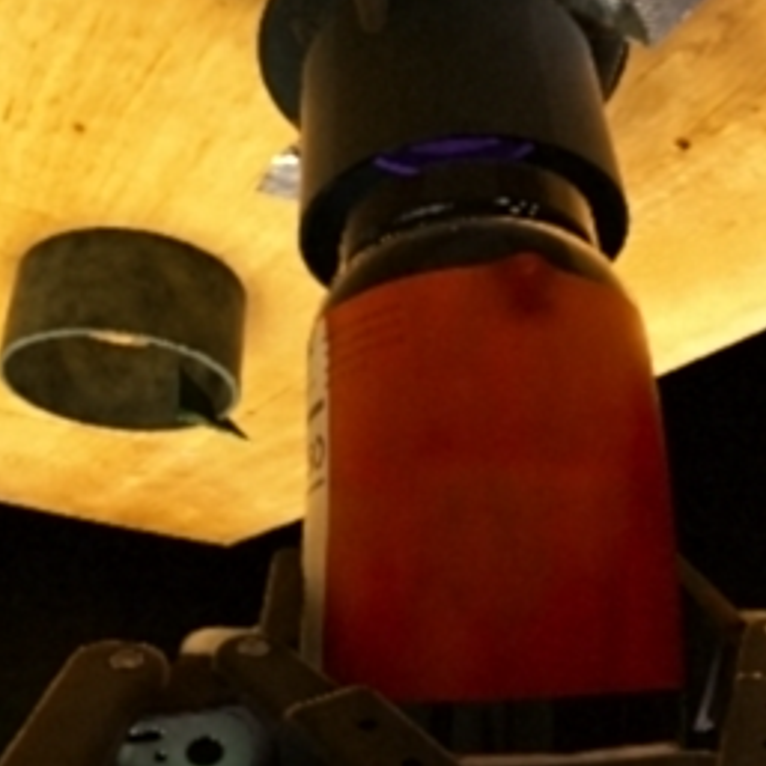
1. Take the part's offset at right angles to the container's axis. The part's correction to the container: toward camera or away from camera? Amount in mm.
Away from camera, 9.8 mm.
